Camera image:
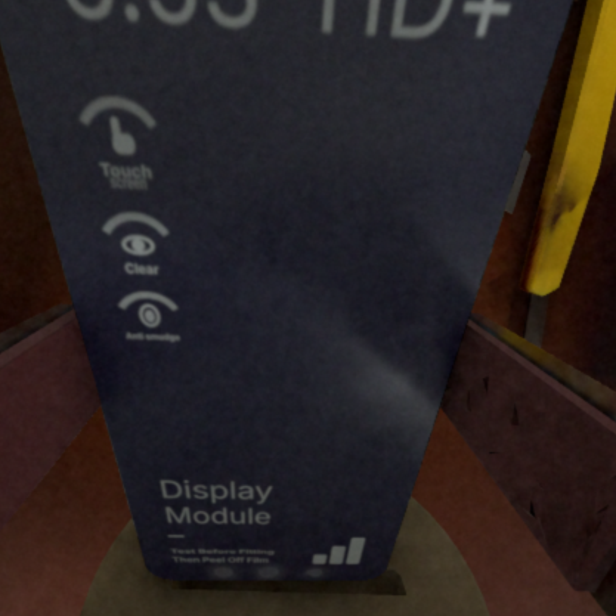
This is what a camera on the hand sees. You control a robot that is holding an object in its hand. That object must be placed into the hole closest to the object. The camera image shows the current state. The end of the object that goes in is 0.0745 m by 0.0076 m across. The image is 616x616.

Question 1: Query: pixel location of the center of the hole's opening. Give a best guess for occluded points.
(290, 578)

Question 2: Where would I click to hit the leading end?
(267, 569)

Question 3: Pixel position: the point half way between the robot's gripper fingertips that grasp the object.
(273, 359)

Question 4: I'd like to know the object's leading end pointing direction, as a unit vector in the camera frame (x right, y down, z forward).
[-0.05, 0.86, 0.50]

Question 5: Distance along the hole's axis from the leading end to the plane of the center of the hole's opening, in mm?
3.6 mm

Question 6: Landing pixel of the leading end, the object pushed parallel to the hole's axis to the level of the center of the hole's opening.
(267, 576)

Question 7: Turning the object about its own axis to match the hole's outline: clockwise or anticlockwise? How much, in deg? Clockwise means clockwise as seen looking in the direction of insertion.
1 degree clockwise

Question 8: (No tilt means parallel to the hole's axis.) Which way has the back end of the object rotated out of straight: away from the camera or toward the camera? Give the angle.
Toward the camera, 7°

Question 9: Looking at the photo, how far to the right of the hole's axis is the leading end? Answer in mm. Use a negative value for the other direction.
-7.5

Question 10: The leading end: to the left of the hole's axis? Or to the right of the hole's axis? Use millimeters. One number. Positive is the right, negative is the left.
-7.5

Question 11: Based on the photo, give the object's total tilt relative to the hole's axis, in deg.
7
